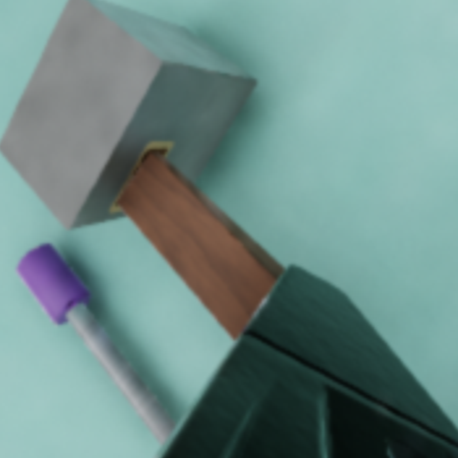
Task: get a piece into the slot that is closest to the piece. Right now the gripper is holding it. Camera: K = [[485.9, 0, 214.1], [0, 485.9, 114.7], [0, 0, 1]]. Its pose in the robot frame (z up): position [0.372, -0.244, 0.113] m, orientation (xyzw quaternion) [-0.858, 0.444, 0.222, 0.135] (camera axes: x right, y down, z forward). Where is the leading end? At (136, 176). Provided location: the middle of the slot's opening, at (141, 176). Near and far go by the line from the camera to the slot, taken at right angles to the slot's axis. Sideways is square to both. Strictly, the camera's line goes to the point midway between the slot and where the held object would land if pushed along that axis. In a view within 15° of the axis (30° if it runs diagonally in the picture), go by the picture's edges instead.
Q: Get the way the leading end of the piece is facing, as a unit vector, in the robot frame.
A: [0.01, 1.00, -0.03]
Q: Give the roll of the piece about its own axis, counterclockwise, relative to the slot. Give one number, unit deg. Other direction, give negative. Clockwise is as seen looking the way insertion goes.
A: -6
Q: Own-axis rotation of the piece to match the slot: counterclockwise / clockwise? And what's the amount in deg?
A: Counterclockwise, 6 deg
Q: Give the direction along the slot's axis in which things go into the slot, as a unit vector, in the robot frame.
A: [0.00, 1.00, 0.00]
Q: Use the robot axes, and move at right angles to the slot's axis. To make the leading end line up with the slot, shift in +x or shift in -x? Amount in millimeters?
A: -x, 1.9 mm
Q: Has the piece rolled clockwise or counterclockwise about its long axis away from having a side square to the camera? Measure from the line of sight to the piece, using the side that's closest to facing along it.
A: Counterclockwise
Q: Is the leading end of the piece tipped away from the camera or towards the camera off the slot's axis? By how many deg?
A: Away, 1 deg
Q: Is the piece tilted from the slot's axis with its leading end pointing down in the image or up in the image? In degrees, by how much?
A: Up, 1 deg
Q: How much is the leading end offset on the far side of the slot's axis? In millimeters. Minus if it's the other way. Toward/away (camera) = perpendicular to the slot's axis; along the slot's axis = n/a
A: -5.2
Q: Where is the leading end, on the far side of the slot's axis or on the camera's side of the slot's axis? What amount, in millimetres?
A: Camera's side, 5.2 mm
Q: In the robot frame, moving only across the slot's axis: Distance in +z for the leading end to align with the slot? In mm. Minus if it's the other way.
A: -4.9
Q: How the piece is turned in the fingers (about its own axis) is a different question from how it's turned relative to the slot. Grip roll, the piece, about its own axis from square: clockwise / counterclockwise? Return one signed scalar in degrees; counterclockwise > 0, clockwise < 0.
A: -10
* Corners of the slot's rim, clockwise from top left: (147, 149), (169, 147), (136, 202), (114, 206)
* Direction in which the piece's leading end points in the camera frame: [-0.69, -0.57, 0.45]
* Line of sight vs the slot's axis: 63 deg
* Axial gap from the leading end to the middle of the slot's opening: 1.8 mm
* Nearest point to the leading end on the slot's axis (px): (146, 181)
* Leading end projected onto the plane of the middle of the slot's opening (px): (131, 171)
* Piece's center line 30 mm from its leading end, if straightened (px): (238, 277)
